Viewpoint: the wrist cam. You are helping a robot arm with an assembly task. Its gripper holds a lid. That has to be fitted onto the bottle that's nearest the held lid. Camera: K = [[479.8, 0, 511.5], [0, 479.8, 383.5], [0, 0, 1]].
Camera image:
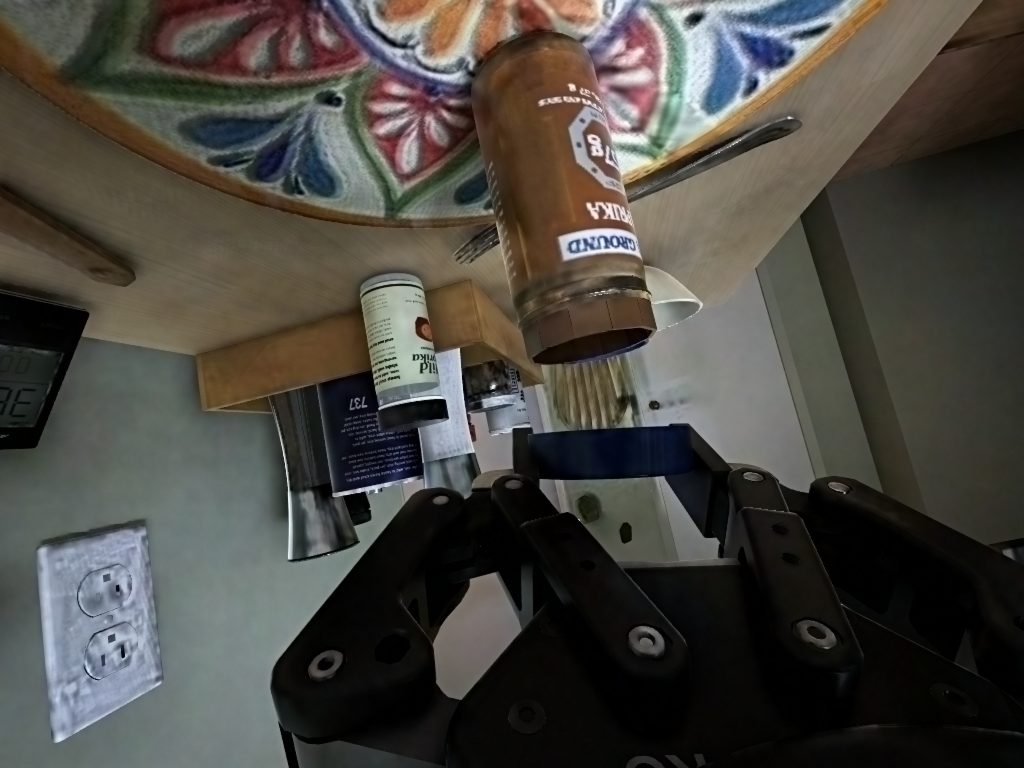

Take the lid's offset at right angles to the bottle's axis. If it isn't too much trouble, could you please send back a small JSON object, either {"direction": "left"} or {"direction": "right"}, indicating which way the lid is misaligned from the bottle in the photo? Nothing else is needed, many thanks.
{"direction": "left"}
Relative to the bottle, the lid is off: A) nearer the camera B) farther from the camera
A
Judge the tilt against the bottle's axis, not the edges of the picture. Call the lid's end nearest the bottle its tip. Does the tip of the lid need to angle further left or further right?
Further left
